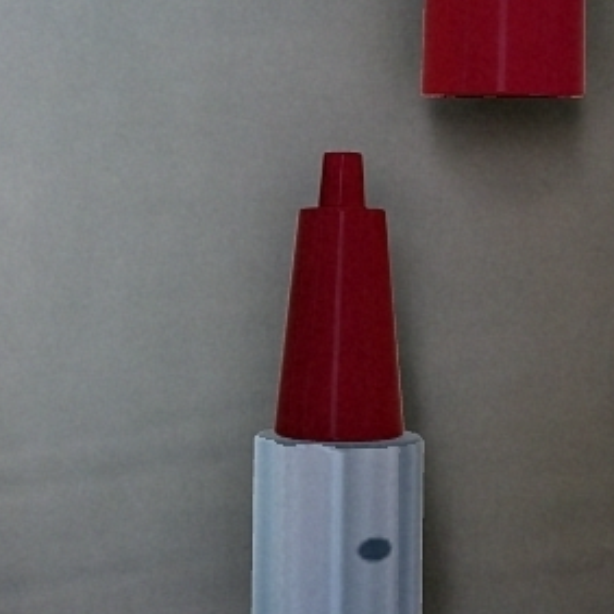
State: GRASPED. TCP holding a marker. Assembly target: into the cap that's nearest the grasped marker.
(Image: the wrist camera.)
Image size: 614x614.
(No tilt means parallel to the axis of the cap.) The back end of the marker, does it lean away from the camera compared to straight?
No
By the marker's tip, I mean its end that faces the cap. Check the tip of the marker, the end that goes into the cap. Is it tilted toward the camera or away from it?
Away from it
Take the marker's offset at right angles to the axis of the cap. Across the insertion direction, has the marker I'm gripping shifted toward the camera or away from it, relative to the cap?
It has shifted toward the camera.
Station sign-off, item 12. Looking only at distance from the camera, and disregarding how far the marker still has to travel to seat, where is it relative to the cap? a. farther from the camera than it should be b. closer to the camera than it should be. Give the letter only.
b
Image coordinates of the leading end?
(342, 153)
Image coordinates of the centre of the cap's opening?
(502, 96)
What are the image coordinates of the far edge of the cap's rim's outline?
(498, 97)
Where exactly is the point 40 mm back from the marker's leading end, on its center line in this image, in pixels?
(336, 593)
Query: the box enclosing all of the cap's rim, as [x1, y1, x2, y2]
[432, 95, 573, 97]
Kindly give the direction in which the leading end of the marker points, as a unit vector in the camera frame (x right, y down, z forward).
[0.01, -1.00, 0.02]
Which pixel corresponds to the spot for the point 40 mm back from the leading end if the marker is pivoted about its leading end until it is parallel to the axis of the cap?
(339, 581)
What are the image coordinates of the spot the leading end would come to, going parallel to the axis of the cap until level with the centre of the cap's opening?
(343, 92)
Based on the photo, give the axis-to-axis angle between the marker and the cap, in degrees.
6 degrees
